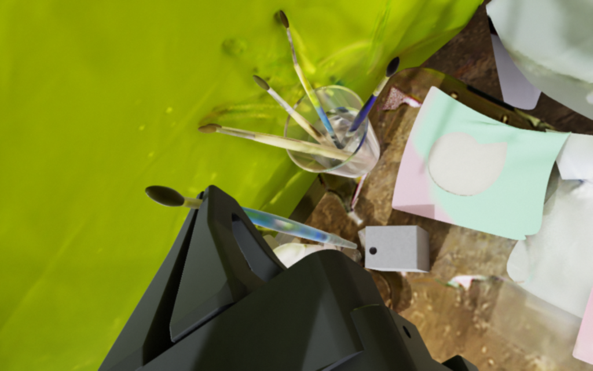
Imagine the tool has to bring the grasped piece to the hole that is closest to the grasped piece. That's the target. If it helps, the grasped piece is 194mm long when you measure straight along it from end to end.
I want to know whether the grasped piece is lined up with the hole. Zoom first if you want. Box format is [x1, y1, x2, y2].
[310, 190, 410, 290]
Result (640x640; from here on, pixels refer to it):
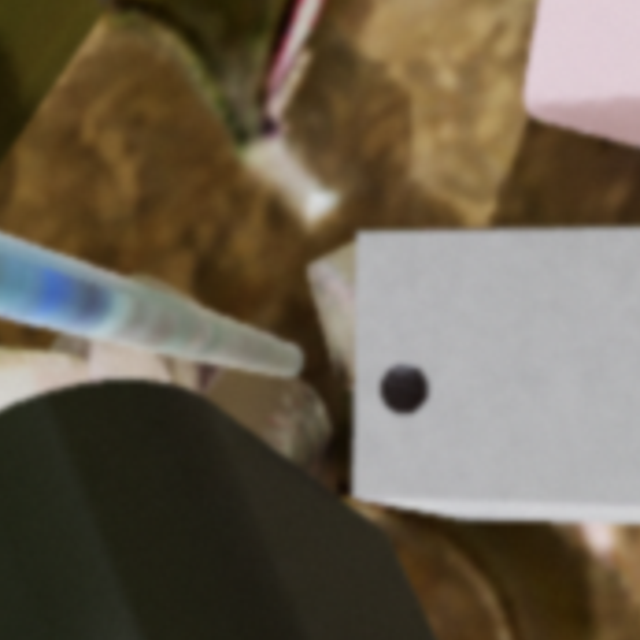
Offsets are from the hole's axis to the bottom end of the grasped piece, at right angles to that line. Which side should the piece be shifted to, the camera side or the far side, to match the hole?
The far side, 3.3 mm.
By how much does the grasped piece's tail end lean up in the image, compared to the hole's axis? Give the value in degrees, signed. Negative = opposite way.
0
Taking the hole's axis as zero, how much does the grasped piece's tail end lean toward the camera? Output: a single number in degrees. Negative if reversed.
1
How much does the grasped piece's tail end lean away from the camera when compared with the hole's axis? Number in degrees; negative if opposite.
-1
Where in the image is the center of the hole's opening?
(404, 389)
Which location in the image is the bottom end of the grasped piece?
(288, 360)
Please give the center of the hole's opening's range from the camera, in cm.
35.8 cm
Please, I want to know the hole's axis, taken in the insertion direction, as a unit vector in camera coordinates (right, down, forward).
[0.46, 0.22, 0.86]
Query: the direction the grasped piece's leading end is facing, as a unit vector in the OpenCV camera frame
[0.44, 0.21, 0.87]
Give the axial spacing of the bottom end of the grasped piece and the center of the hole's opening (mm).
49.6 mm
